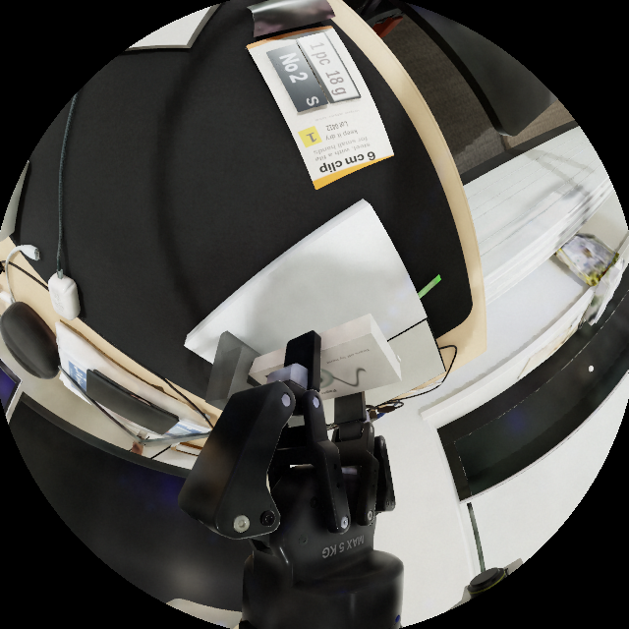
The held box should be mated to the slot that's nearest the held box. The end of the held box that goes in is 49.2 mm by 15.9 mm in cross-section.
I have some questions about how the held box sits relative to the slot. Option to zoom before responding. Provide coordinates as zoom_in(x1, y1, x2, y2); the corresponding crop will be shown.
zoom_in(190, 210, 440, 460)
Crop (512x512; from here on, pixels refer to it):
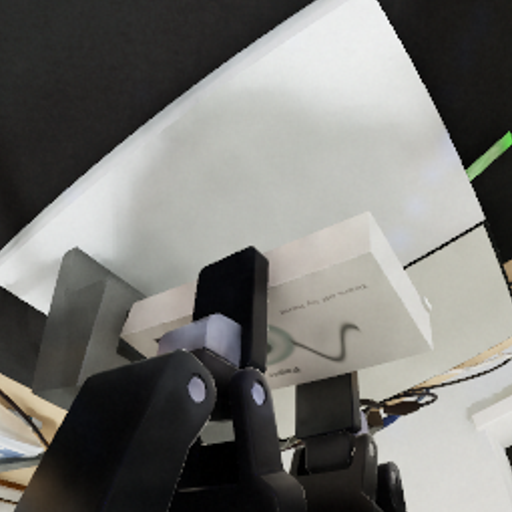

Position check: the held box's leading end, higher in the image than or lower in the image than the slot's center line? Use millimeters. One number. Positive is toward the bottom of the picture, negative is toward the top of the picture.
-2

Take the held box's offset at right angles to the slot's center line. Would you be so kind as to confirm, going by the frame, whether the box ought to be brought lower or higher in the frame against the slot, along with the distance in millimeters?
Lower, 2 mm

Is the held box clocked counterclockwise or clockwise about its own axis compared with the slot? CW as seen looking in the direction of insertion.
Clockwise

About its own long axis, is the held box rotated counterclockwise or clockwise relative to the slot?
Clockwise

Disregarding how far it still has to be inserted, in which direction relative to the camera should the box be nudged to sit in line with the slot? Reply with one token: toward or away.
away

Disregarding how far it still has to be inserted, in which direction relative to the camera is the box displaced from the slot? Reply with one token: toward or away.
toward

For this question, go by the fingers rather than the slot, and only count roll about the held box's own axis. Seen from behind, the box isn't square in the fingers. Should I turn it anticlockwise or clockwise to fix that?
anticlockwise
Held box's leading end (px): (170, 355)
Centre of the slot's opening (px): (170, 360)
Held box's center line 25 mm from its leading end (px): (220, 343)
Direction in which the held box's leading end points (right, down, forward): [-0.81, 0.36, 0.46]
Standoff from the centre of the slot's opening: 3 mm
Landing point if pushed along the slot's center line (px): (166, 357)
